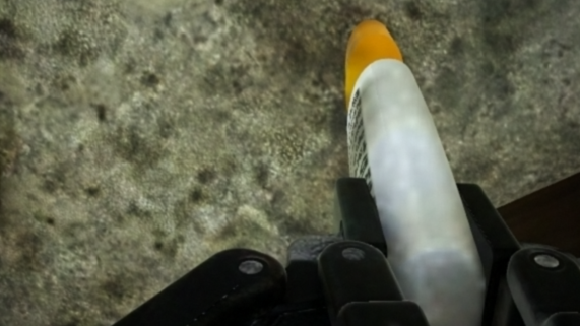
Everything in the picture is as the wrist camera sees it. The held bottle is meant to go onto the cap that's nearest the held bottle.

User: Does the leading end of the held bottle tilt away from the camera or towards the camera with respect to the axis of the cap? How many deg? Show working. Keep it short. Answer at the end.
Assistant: If it were straight, the held bottle would be seen about 19° from end-on
It's seen about 31° from end-on
Its rear end leans 31 - 19 = 12° away from the camera, so its leading end points towards the camera
Final answer: Towards, 12°
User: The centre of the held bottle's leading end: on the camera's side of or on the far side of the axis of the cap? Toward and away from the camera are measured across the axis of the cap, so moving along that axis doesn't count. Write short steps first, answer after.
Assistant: Leading end at (381, 117), cap at (375, 89)
Gap along the axis ≈ 35.9 mm
Pushed straight on, it lands at (373, 85)
Its miss has a component of 4.5 px towards the camera
Scale that way ≈ 2.78 px/mm
Offset = 4.5 / 2.78 = 1.6 mm
Final answer: Camera's side
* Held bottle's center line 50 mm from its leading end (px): (405, 224)
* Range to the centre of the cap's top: 24.6 cm
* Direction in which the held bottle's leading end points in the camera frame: [0.03, -0.55, 0.84]
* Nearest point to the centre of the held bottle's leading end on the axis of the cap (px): (383, 122)
